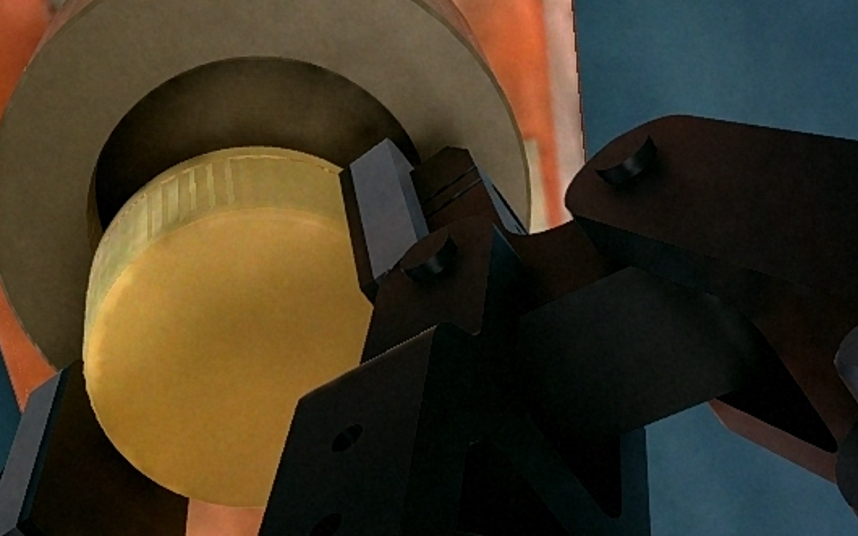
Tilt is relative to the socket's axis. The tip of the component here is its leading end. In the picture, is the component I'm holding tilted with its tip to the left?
Yes

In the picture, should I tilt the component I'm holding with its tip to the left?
No

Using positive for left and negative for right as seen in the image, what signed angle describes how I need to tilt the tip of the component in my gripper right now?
-4°

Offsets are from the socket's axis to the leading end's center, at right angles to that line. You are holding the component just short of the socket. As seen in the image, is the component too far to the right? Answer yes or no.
No

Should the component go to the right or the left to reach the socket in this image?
The right

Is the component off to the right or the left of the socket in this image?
The left

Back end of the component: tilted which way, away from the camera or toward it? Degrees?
Away from the camera, 2°

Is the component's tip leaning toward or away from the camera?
It's leaning toward the camera.

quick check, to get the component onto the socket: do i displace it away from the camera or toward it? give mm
toward the camera, 9 mm

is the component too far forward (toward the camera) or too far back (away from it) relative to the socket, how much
too far back, 9 mm

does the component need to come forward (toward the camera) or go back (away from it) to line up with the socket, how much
forward, 9 mm
